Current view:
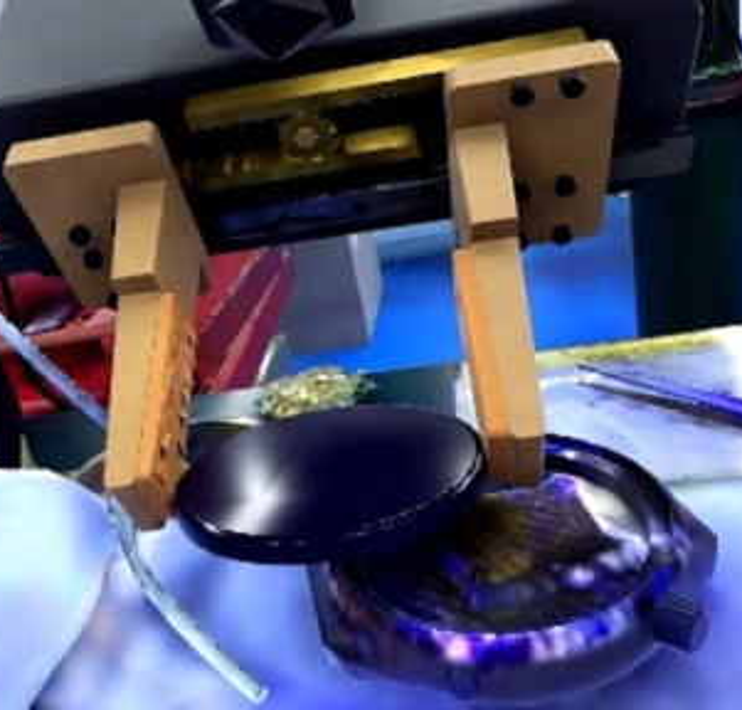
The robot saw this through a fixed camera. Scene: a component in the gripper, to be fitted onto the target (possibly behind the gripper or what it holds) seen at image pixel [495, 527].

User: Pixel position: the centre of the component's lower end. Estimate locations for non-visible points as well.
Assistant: [331, 478]
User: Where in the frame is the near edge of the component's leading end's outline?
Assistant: [330, 562]
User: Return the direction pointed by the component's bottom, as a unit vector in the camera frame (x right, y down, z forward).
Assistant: [0.16, 0.95, 0.28]
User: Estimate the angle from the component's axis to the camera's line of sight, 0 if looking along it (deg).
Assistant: 65°
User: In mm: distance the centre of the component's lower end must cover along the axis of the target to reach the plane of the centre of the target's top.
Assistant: 9.6 mm
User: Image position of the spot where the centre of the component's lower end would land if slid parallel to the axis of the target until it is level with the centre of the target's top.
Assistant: [344, 533]
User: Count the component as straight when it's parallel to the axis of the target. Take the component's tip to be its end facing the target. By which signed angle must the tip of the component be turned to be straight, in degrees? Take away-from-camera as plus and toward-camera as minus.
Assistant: +6°
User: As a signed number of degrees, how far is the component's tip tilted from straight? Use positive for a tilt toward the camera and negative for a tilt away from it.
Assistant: +6°
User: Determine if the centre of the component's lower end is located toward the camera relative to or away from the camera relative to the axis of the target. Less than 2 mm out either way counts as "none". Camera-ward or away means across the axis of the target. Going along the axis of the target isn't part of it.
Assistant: Away
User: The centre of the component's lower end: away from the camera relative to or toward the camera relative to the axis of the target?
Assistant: Away
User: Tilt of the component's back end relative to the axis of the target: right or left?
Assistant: Right
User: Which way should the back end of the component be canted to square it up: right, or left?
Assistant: It should be canted left.
